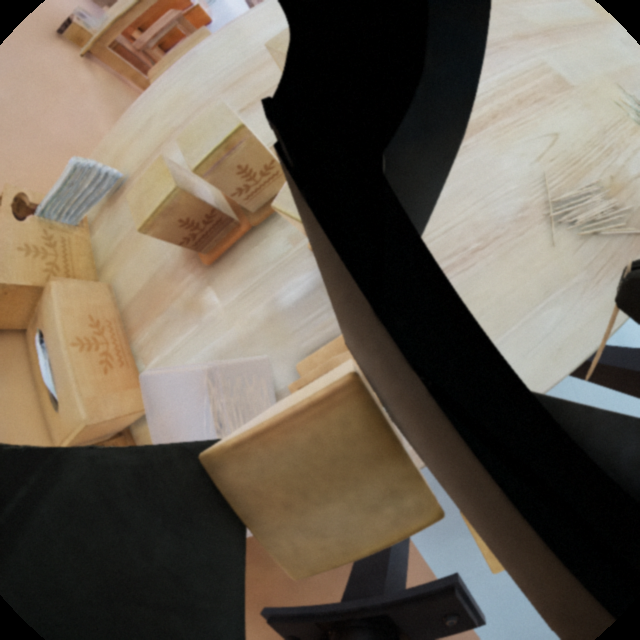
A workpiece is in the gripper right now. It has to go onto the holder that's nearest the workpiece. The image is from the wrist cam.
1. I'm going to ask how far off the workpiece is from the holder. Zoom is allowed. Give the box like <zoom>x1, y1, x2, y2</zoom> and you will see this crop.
<zoom>180, 260, 490, 570</zoom>
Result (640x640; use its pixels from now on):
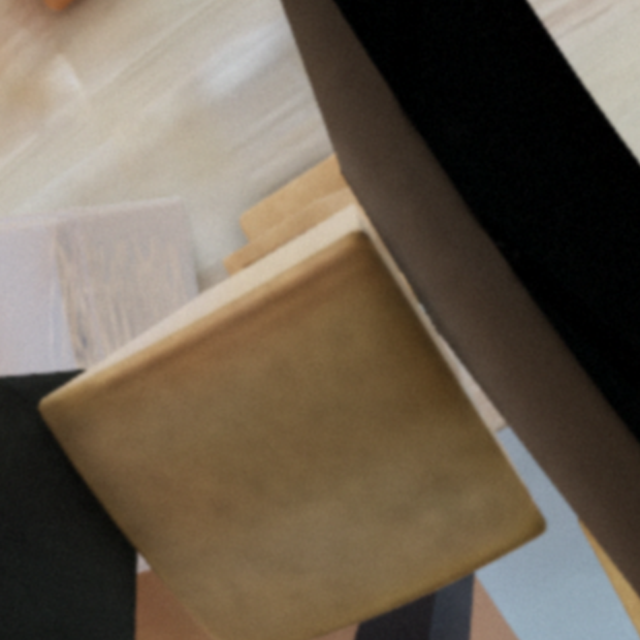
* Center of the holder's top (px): [299, 283]
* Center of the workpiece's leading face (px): [324, 327]
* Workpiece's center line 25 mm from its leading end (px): [318, 358]
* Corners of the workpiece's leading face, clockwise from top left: [199, 295], [354, 201], [450, 354], [295, 441]
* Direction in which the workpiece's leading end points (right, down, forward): [0.10, 0.10, 0.99]
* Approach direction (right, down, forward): [0.29, 0.02, 0.96]
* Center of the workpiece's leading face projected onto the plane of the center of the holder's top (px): [335, 314]

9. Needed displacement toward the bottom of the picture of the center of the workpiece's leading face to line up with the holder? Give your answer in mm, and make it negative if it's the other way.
-7.3

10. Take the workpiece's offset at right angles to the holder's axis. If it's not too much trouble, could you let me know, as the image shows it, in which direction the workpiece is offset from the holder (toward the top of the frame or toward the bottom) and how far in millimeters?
Toward the bottom of the frame, 7.3 mm

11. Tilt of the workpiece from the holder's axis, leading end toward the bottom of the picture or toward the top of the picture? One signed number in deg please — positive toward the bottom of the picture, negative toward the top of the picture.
5

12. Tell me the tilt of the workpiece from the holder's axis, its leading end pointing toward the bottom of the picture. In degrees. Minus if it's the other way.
5

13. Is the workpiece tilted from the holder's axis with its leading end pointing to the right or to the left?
Left

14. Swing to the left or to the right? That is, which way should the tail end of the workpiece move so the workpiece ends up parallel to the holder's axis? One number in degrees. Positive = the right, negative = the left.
-11
